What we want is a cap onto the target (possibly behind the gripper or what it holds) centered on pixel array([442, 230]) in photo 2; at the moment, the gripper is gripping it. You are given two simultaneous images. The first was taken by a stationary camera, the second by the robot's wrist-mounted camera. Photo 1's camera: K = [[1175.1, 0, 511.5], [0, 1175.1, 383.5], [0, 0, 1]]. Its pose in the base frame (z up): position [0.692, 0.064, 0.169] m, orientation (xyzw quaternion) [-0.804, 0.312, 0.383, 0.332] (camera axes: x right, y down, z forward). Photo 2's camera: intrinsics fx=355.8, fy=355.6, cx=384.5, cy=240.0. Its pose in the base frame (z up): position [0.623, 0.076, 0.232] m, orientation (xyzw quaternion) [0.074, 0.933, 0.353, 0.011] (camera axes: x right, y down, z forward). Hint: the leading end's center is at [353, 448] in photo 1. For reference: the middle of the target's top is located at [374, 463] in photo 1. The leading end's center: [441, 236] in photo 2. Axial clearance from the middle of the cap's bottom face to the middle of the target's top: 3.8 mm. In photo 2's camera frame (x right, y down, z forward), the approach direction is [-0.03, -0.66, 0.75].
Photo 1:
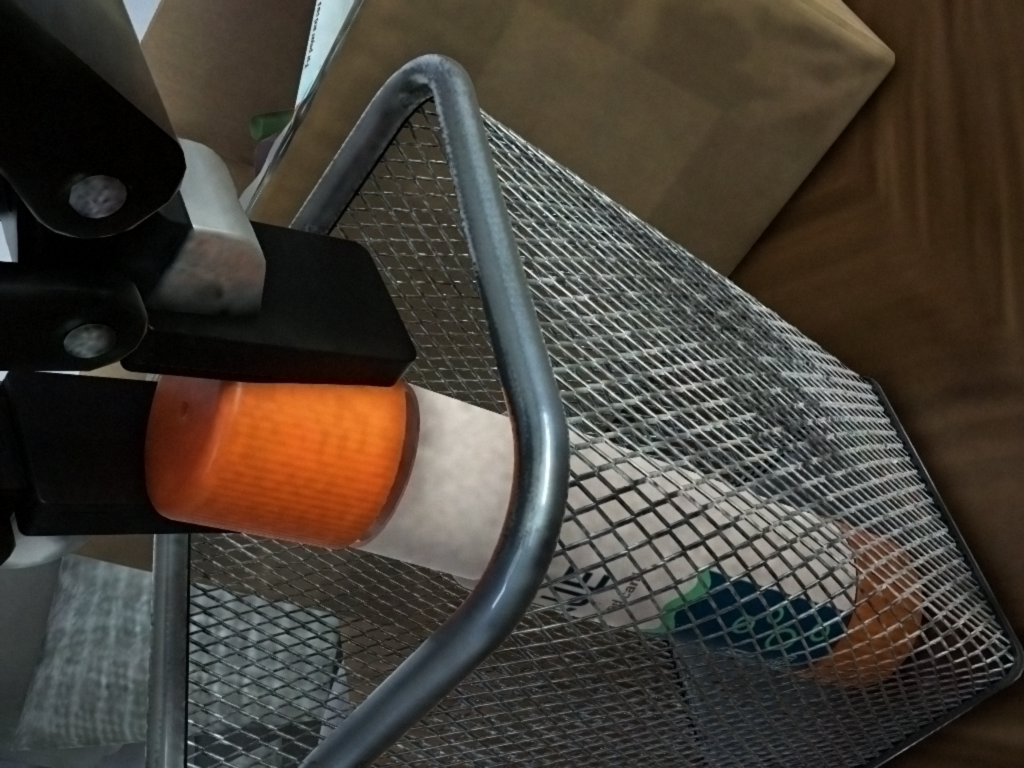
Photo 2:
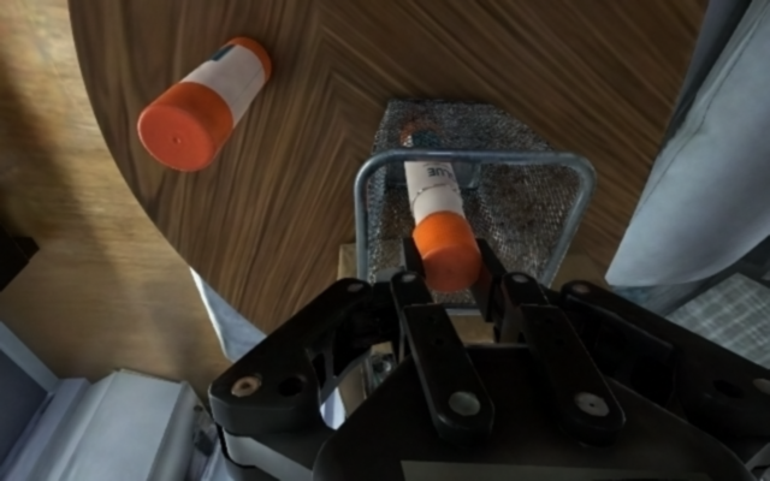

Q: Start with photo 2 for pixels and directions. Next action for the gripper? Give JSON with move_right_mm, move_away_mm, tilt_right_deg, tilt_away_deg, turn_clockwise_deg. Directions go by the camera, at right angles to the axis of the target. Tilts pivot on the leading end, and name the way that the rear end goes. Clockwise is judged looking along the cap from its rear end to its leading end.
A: {"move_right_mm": 1.0, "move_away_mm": -0.5, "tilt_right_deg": -1, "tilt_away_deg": 6, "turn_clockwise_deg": 0}
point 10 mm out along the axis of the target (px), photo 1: [309, 443]
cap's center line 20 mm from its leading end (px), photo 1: [215, 417]
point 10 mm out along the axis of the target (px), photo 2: [445, 244]
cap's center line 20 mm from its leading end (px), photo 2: [449, 263]
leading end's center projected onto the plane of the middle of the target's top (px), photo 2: [440, 231]
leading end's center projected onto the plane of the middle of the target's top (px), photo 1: [377, 455]

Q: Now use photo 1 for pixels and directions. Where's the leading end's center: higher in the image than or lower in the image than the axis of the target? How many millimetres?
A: higher, 1 mm
